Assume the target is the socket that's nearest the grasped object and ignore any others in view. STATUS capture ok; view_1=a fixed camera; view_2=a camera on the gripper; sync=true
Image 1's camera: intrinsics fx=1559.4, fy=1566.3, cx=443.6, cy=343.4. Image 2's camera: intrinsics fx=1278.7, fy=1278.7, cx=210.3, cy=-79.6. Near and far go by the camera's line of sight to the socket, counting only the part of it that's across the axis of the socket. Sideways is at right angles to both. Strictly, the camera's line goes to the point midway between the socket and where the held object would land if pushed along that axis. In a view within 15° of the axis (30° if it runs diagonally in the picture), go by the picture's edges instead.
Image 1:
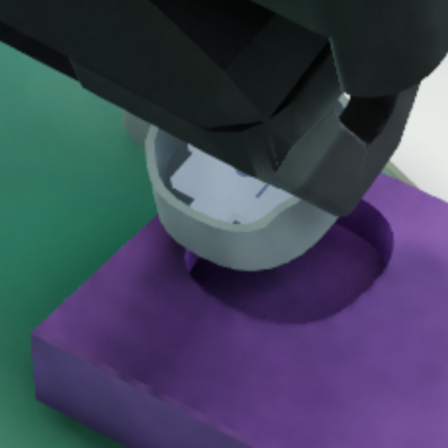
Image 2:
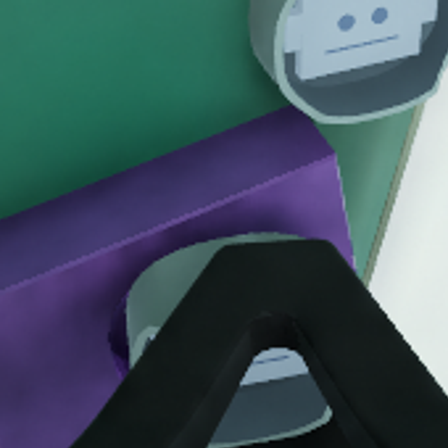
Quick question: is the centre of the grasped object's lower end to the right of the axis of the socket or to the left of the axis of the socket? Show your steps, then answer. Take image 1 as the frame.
Leading end at (259,185), socket at (291,246)
Gap along the axis ≈ 6.0 mm
Pushed straight in, it lands at (257,217)
Its miss has a component of 35.3 px to the left
Scale that way ≈ 7.1 px/mm
Offset = 35.3 / 7.1 = 5.0 mm
Answer: Left
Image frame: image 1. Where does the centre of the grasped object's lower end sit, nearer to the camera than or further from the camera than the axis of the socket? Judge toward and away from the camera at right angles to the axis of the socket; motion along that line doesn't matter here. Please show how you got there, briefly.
Image 1: leading end at (259,185), socket at (291,246)
Image 2: leading end at (235,305), socket at (213,318)
Let g be the gap along the axis, d the offset away from image 1's camera, and s the offset to the right in image 1
s ≈ -5.0 mm
In image 1 it looks 8.0 mm out along the axis: 0.73 g + 0.68 d + 0.01 s = 8.0
In image 2 it looks 3.4 mm across the axis (right is positive): 0.94 d + 0.34 s = 3.4
Solving: g = 6.0 mm, d = 5.4 mm
Answer: Further
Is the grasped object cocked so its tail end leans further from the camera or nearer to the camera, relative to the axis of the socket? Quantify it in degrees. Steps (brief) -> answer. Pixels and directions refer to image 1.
If it were straight, the grasped object would be seen about 49° from end-on
It's seen about 38° from end-on
Its tail end leans 49 - 38 = 11° nearer to the camera, so its leading end points further from the camera
Answer: Nearer, 11°
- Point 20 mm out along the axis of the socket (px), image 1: (300,134)
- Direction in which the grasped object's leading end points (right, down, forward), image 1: [-0.01, 0.53, 0.85]
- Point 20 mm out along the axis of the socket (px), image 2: (269,426)
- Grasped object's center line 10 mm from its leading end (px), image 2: (246,364)
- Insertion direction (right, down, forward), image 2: [-0.35, -0.41, 0.84]
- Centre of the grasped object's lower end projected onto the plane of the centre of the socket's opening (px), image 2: (219,276)
